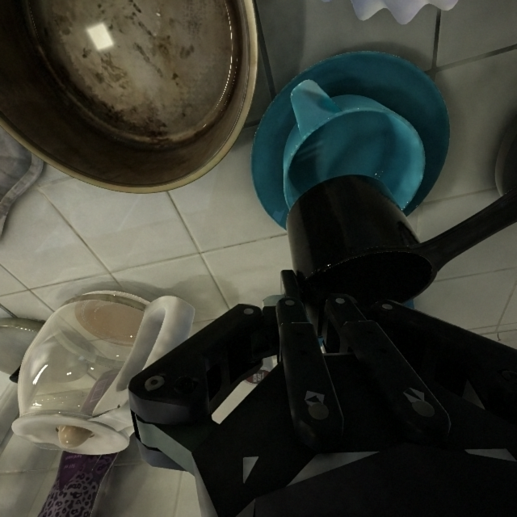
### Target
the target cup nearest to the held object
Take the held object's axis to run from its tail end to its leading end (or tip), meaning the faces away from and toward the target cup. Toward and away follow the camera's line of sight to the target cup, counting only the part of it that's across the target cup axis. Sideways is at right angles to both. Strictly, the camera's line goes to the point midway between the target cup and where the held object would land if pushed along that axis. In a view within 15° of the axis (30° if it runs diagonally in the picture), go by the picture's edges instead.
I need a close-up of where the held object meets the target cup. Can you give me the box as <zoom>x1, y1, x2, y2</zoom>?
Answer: <zoom>190, 60, 500, 370</zoom>
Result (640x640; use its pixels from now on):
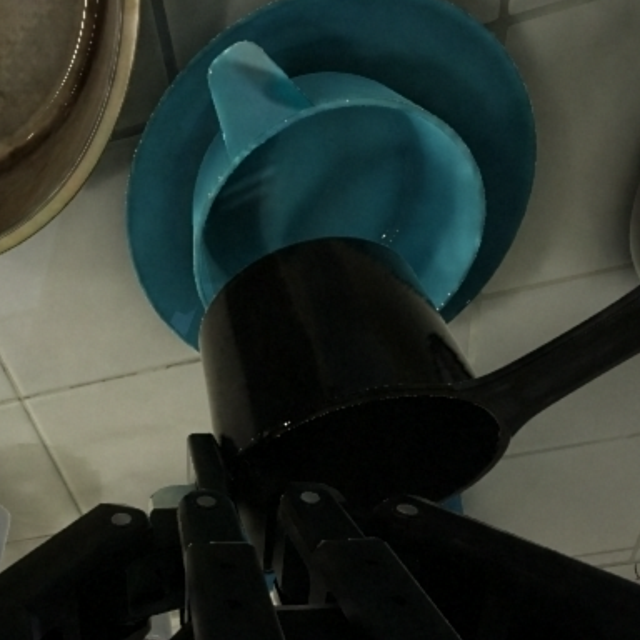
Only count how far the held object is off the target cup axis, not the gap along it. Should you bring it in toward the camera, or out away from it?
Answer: In toward the camera
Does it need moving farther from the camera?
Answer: No.
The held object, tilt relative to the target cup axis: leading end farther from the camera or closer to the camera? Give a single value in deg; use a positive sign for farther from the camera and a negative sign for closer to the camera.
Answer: -14
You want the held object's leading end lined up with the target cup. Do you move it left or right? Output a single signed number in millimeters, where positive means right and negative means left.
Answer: 17
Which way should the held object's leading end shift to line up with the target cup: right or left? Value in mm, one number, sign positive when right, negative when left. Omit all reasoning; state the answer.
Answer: 17
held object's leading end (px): (302, 318)
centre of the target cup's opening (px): (335, 253)
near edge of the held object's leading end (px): (268, 248)
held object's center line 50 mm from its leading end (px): (348, 445)
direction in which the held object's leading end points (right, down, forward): [-0.10, -0.80, 0.59]
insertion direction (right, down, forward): [0.01, -0.66, 0.75]
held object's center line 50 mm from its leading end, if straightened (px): (338, 420)
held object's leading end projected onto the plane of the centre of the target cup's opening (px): (294, 294)
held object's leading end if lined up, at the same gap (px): (346, 276)
